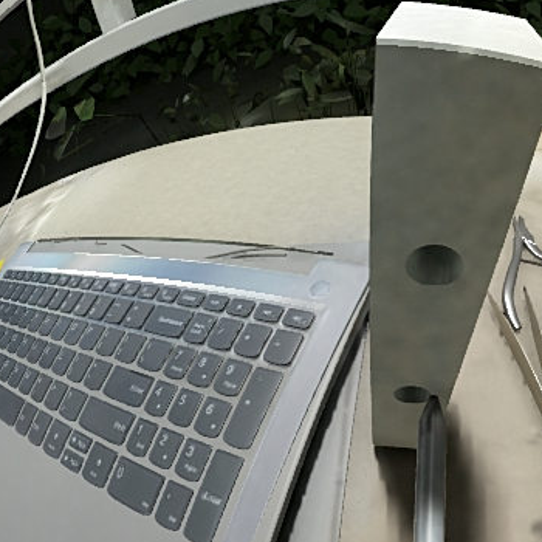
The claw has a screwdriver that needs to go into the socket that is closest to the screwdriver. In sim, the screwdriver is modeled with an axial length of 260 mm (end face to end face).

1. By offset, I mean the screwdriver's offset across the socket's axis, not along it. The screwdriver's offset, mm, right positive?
6 mm

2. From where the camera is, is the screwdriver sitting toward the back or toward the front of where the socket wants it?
front
